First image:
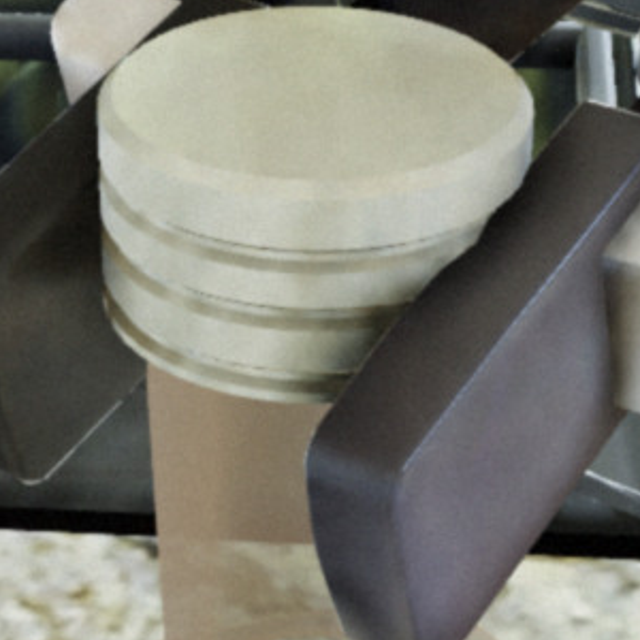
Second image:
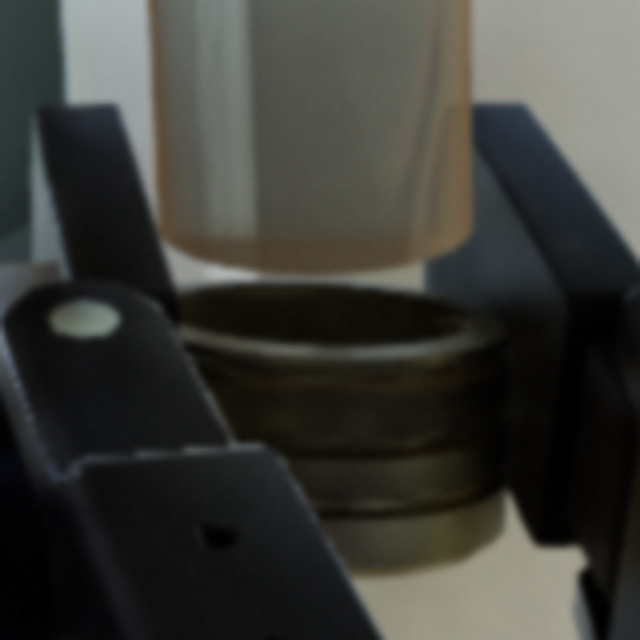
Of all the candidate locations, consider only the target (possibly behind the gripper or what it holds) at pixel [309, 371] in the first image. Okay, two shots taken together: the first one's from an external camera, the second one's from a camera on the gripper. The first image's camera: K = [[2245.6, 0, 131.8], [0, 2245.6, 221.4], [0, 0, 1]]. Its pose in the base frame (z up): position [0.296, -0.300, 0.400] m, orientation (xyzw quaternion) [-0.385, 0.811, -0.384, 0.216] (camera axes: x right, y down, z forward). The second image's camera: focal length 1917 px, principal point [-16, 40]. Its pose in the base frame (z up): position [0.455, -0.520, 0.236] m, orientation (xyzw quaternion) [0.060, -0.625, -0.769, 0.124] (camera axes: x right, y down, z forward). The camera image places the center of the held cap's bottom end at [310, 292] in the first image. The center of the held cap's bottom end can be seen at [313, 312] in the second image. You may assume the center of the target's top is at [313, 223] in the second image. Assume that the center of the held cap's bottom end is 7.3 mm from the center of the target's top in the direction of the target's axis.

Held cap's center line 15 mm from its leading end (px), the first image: [313, 110]
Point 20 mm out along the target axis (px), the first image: [307, 160]
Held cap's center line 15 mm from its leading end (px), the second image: [310, 494]
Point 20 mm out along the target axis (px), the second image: [319, 454]
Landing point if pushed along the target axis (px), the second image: [311, 226]
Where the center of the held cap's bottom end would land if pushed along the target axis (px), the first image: [311, 365]
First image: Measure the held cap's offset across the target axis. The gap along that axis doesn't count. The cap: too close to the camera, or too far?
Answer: Too far
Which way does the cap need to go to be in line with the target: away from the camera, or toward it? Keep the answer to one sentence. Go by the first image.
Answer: It needs to go toward the camera.
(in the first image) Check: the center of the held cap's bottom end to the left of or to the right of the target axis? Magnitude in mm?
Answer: Right, 0.2 mm
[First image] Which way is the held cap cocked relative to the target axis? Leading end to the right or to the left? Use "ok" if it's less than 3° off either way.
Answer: ok
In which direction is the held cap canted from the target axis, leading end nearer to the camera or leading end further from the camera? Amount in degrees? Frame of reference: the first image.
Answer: Nearer, 9.4°
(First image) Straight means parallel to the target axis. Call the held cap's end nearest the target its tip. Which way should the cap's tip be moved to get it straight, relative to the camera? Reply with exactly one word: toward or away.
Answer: away
